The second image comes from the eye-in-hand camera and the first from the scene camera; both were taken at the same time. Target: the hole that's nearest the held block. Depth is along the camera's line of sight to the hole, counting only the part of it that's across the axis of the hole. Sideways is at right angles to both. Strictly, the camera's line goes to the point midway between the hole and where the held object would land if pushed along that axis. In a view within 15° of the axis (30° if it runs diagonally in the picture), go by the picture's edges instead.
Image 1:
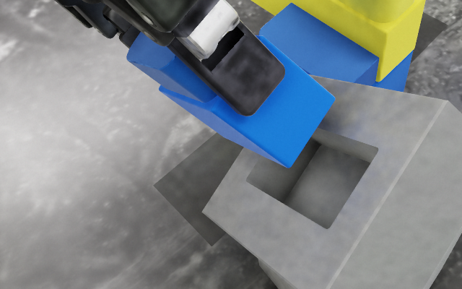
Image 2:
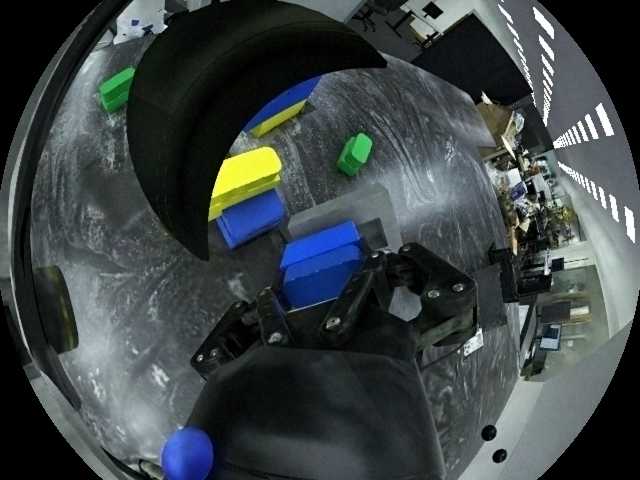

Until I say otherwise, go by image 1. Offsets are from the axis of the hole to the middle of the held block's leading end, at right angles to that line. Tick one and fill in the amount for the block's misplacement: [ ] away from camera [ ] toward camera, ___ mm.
Away from camera, 26 mm

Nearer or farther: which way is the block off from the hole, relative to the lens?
Farther

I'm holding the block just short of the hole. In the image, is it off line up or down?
up

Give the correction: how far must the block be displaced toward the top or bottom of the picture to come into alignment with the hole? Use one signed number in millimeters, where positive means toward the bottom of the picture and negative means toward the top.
+8 mm
